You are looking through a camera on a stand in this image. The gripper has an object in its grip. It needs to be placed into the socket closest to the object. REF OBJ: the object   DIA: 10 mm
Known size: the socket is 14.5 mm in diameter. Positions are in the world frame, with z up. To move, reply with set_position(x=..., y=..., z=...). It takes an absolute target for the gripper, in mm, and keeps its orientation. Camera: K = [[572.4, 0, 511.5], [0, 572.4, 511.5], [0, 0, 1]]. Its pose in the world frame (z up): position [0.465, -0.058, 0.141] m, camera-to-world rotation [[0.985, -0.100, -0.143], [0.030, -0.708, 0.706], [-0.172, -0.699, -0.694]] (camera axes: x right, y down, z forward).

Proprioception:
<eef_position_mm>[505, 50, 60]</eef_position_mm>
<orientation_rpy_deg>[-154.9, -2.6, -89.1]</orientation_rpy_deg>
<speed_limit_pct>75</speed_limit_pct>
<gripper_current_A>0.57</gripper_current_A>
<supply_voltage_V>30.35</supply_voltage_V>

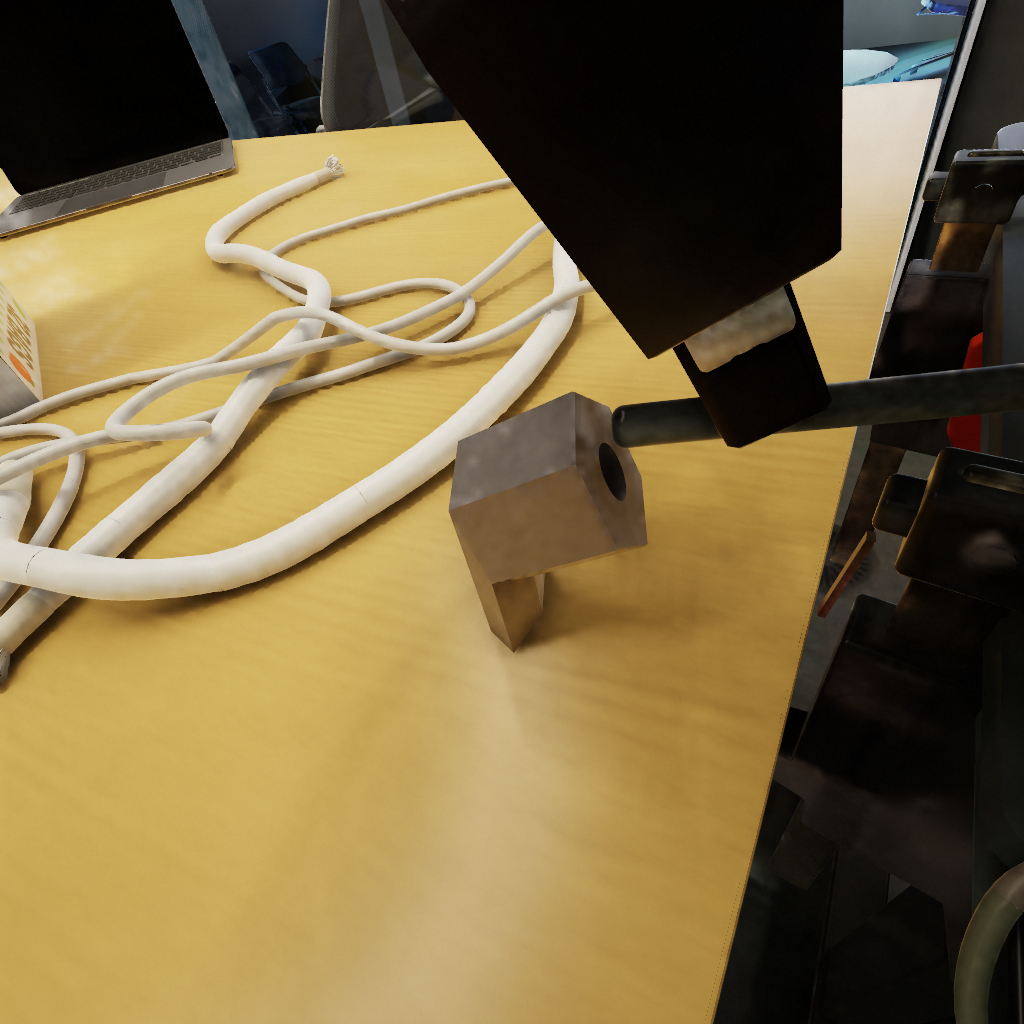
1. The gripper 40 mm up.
set_position(x=505, y=50, z=100)
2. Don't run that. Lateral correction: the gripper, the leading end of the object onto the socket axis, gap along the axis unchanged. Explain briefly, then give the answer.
Now at [505, 50, 60]
Move by [2, -6, -7]
x: 505 + 2 = 507
y: 50 - 6 = 44
z: 60 - 7 = 53
So: set_position(x=507, y=44, z=53)
